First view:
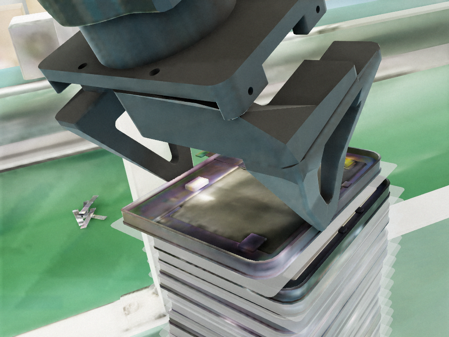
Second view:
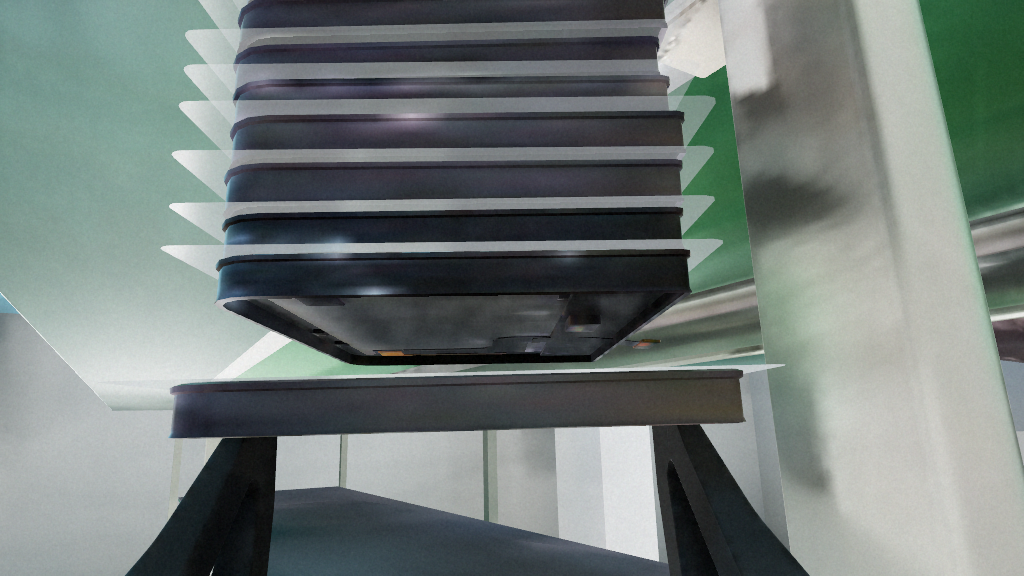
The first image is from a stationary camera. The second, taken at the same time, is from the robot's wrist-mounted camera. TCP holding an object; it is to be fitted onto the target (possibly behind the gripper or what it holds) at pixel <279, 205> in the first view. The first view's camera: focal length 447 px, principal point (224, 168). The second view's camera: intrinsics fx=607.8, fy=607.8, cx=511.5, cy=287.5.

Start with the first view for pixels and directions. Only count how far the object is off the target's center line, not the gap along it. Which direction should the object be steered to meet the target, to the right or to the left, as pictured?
It should be steered to the right.
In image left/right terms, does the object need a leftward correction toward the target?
No
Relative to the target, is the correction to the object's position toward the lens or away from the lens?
Away from the lens
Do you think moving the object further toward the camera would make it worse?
Yes
